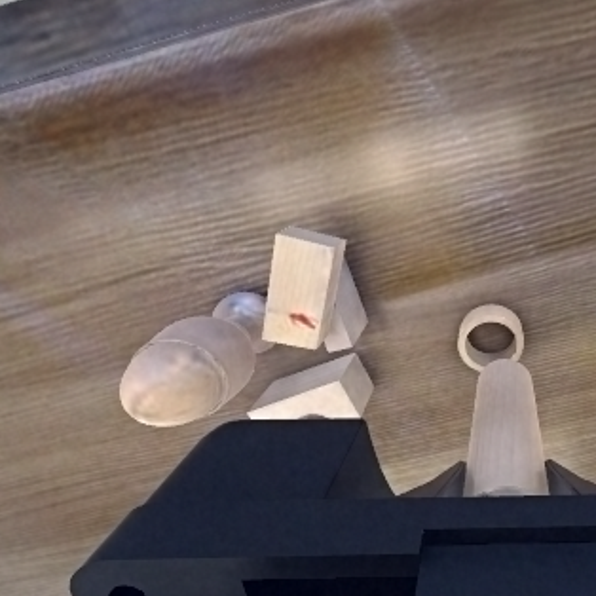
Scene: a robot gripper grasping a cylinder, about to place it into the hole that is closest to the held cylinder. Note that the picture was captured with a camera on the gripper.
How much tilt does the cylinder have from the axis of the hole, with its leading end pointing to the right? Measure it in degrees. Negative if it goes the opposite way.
1.5

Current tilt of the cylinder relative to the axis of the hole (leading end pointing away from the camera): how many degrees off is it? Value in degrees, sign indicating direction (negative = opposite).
10.4

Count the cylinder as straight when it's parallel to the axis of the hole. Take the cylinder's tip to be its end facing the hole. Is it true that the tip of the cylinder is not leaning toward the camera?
Yes

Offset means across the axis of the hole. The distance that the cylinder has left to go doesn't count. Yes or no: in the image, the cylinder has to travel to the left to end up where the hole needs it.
Yes

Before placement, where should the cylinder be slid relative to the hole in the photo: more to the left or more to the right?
It should be slid more to the left.

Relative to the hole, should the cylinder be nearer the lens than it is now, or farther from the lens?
Nearer

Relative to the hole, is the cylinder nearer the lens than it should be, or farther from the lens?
Farther
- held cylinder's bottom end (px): [504, 385]
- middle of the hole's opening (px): [491, 345]
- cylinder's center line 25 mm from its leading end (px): [505, 411]
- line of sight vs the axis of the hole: 32.8°
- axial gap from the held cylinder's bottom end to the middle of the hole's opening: 32.9 mm
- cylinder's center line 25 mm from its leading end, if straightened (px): [506, 419]
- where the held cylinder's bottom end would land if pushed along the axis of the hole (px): [503, 350]
